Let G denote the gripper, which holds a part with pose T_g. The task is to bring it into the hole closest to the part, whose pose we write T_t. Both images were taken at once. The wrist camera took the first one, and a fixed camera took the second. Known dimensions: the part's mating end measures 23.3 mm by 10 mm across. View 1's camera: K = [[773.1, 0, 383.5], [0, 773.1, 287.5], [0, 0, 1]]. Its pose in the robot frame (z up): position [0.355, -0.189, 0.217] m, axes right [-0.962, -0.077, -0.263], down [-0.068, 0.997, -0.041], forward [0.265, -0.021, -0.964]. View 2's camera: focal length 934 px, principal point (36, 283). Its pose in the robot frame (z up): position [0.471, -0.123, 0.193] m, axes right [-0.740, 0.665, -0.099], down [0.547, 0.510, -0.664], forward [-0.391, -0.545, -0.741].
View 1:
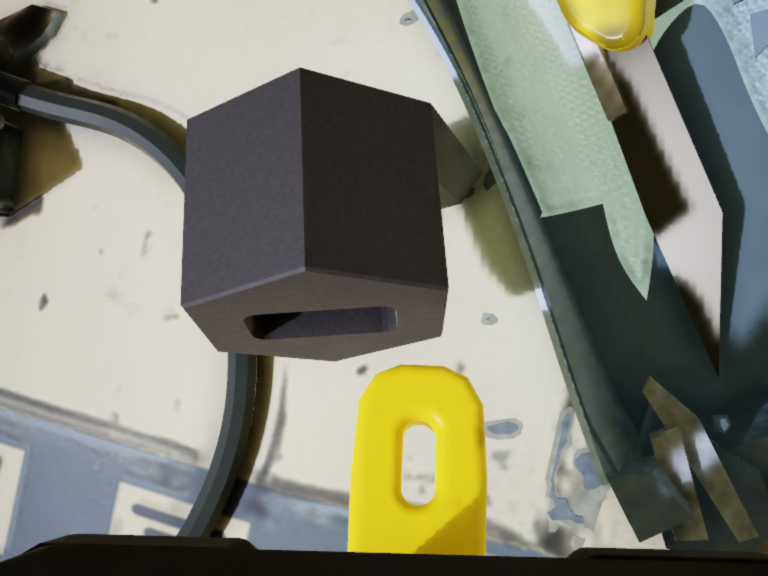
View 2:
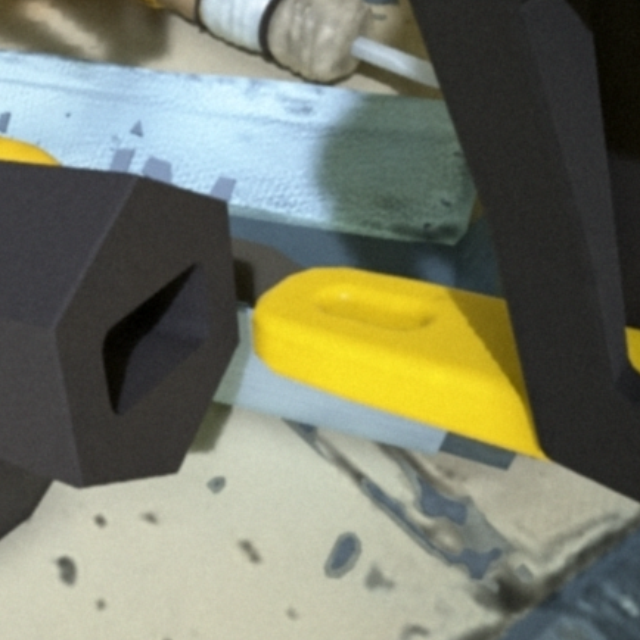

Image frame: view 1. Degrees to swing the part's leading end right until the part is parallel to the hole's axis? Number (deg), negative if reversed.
-6.4
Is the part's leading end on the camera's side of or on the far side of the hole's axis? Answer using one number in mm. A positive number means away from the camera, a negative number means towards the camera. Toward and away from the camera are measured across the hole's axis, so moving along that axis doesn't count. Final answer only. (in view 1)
2
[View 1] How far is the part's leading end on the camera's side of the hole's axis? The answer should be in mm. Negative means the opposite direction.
-2
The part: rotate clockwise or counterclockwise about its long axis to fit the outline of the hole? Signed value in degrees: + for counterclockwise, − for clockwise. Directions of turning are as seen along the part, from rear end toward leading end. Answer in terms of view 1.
0.2
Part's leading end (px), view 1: (422, 369)
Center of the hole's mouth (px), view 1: (322, 323)
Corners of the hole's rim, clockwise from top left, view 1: (239, 315), (396, 305), (397, 331), (255, 340)
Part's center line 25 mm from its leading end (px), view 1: (417, 506)
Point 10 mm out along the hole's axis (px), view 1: (324, 375)
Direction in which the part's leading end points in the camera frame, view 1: [0.05, -0.93, 0.36]
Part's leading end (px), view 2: (272, 308)
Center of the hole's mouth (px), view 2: (160, 336)
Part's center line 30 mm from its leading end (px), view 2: (456, 357)
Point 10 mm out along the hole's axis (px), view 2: (216, 349)
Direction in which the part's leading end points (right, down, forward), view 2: [-0.68, -0.21, 0.71]
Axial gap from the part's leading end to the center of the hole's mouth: 9 mm
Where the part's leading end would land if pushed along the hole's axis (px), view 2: (221, 298)
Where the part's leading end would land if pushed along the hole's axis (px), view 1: (418, 321)
